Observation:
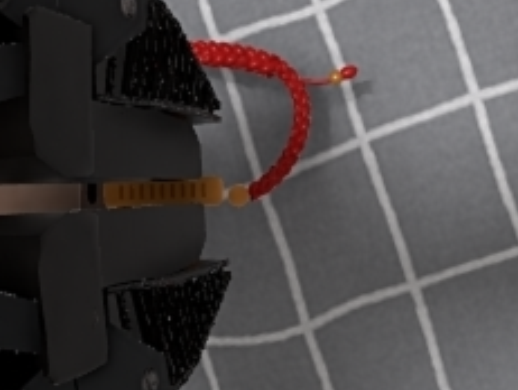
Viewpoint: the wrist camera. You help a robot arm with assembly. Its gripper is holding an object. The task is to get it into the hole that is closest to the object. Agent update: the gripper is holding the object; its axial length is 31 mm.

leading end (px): (104, 193)
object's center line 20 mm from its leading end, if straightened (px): (176, 192)
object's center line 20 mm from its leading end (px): (182, 191)
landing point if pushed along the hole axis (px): (88, 193)
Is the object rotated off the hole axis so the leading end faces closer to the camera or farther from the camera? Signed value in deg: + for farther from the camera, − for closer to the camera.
-19
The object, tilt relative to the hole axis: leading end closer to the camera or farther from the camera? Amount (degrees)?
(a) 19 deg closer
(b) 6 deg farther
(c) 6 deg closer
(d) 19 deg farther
a
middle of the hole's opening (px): (92, 187)
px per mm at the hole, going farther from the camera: 1.8
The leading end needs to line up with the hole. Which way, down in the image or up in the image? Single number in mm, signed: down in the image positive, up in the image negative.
-1.6
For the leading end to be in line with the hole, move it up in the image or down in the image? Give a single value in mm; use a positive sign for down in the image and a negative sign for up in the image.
-1.6
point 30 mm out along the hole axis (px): (200, 185)
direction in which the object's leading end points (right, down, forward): [-0.95, 0.02, -0.30]
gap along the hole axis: 4.4 mm
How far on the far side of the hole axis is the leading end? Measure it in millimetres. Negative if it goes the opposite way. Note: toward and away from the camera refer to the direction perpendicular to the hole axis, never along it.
-1.9
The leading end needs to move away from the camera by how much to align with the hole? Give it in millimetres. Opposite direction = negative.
+1.9
